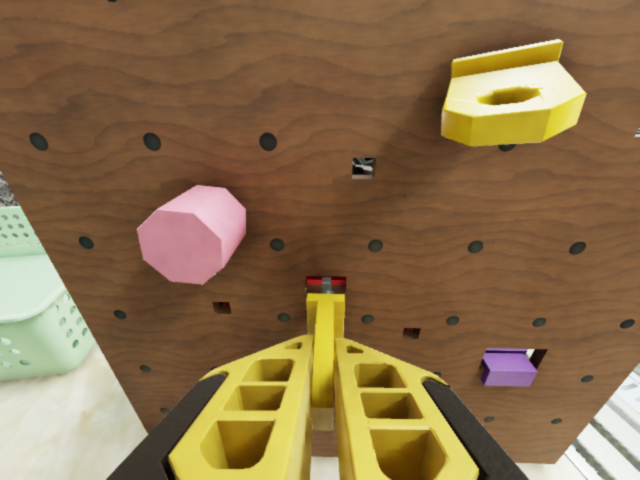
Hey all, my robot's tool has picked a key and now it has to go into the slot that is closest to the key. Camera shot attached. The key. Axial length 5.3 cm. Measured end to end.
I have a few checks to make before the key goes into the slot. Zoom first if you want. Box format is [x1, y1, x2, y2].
[220, 250, 420, 450]
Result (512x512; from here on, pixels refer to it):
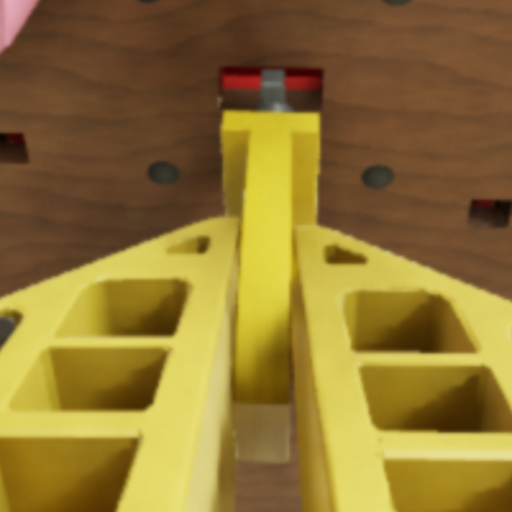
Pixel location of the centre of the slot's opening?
[270, 88]
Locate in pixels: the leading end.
[273, 105]
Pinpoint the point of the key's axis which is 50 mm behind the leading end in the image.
[262, 406]
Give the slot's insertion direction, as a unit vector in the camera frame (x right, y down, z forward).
[0.03, -0.47, 0.88]
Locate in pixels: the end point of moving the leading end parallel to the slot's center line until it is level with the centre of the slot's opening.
[273, 101]
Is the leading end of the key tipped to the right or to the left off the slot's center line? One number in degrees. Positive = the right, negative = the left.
1.0
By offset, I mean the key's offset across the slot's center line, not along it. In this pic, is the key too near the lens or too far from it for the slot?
Too far
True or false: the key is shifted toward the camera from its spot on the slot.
False
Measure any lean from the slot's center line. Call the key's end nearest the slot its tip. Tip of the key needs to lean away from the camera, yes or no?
Yes
